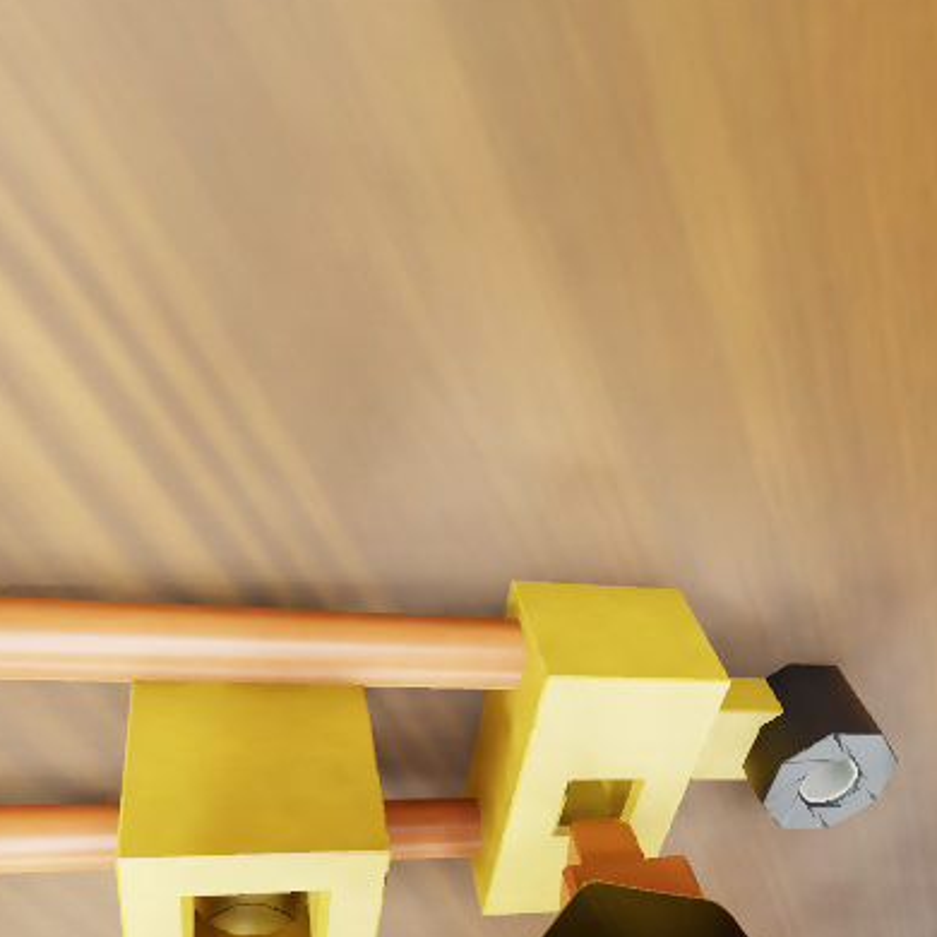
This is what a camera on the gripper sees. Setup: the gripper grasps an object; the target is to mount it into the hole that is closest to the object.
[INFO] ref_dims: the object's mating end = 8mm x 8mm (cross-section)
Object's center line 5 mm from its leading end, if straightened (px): [602, 864]
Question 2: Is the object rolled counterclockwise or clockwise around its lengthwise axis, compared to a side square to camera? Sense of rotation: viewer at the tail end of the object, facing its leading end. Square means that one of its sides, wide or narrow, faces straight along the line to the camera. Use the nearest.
Clockwise
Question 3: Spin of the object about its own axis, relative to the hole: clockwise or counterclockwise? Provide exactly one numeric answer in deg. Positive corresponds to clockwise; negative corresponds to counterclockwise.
-7
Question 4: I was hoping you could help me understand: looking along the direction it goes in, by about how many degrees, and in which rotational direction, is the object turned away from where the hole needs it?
7° counterclockwise
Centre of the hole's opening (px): [597, 808]
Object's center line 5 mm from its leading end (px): [601, 860]
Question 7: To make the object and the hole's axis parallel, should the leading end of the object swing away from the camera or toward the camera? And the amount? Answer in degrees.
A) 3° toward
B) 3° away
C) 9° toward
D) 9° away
C
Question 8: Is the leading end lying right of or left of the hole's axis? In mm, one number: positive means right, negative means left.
-1.9
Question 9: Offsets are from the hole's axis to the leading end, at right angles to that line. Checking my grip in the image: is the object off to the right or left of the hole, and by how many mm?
Left, 1.9 mm
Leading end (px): [592, 835]
